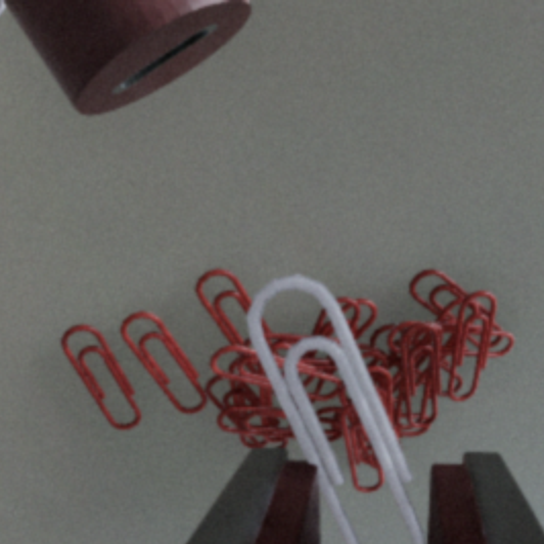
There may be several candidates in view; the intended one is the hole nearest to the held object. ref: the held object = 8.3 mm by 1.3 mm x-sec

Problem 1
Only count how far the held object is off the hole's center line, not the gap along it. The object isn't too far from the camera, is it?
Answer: No, it isn't.
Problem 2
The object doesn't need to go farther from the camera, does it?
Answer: Yes, it does.
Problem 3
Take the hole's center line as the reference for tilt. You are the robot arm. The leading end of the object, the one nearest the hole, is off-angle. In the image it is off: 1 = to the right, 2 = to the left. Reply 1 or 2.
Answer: 1
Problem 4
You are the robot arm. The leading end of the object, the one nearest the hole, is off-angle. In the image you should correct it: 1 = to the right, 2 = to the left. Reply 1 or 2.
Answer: 2
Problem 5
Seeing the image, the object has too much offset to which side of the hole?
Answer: The left
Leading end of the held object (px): [274, 278]
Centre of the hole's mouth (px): [164, 58]
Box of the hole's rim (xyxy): [121, 29, 208, 87]
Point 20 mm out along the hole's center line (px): [282, 240]
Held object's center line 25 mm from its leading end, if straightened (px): [418, 513]
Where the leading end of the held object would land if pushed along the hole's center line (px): [135, 65]
